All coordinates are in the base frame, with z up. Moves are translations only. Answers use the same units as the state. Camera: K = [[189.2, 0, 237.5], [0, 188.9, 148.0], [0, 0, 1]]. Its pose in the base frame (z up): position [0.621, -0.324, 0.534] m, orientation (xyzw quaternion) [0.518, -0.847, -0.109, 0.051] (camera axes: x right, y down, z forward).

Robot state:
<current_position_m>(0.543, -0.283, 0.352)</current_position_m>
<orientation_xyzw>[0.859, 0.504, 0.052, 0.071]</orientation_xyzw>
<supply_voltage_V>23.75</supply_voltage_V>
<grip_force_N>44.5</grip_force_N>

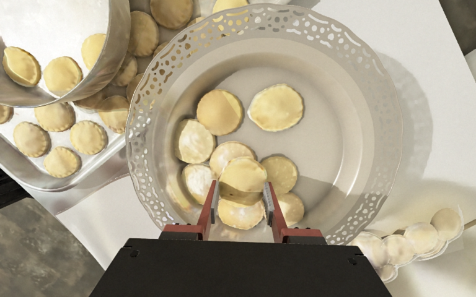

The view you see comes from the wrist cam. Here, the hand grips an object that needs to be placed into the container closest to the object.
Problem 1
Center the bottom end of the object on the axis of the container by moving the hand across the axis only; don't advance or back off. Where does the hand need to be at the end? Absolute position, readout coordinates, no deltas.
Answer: (0.553, -0.325, 0.352)
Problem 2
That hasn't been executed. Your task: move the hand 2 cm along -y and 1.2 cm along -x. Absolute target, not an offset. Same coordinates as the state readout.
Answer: (0.531, -0.303, 0.352)
